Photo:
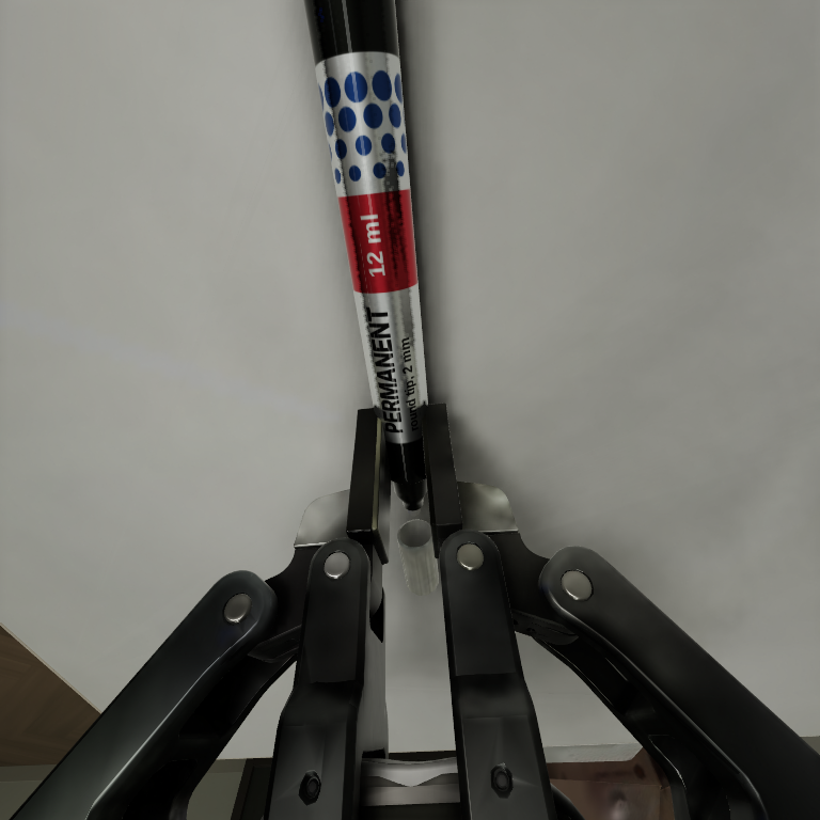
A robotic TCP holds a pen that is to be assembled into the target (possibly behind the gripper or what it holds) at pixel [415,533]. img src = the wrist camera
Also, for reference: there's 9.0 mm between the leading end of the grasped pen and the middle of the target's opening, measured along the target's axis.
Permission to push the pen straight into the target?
Yes. It's lined up and straight, so guide it straight in.
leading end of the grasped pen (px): [414, 516]
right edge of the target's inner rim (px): [431, 530]
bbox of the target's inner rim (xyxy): [399, 520, 431, 546]
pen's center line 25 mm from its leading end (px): [407, 458]
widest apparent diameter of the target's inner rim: 33 px
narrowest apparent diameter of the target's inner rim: 26 px
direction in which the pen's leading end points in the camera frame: [0.10, 0.85, 0.52]
